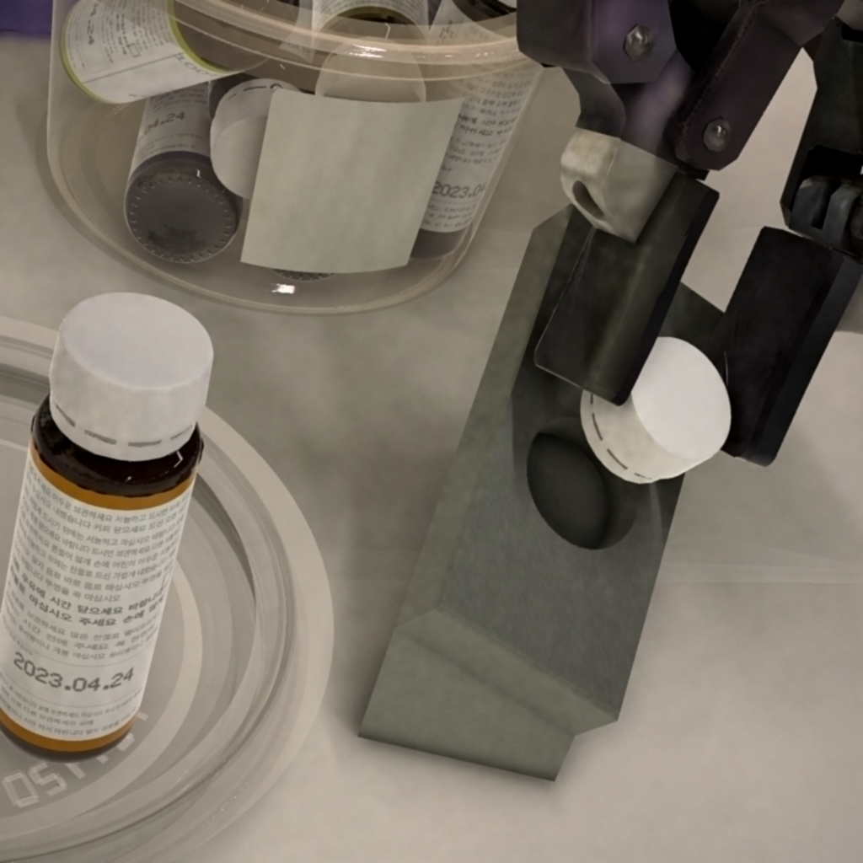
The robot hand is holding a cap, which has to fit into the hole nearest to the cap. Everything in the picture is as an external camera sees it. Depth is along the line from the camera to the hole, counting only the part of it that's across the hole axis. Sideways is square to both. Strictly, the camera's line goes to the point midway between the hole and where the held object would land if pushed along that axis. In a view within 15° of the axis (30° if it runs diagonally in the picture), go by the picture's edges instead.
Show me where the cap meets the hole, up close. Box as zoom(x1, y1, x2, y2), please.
zoom(410, 280, 760, 630)
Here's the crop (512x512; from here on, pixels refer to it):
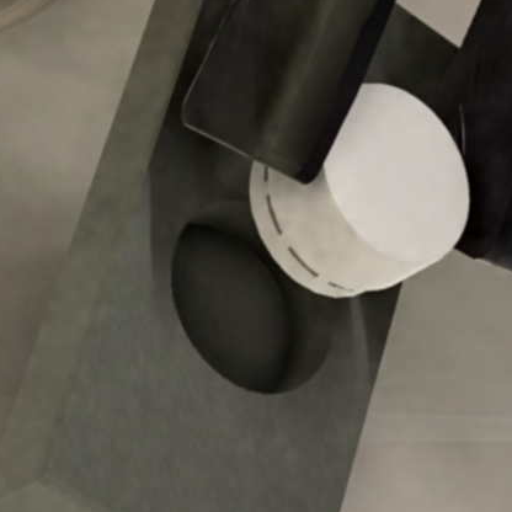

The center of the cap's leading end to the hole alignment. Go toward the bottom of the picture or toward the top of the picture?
Down

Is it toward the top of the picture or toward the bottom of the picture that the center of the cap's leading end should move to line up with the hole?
Down

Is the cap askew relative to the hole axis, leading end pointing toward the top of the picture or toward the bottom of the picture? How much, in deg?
0 degrees

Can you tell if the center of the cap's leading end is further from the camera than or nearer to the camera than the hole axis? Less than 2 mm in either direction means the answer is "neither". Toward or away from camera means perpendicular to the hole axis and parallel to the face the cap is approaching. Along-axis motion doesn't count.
Further
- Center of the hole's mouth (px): (253,296)
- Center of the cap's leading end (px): (321,210)
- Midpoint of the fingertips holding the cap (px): (343,195)
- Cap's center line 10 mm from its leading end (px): (377,182)
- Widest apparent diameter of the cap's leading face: 182 px
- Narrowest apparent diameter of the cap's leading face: 130 px
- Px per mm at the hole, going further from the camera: 6.5
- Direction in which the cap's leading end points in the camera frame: [-0.55, 0.31, 0.77]
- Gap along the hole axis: 10.6 mm
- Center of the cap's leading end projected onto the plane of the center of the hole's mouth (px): (264,240)
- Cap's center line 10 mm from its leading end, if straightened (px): (377,181)
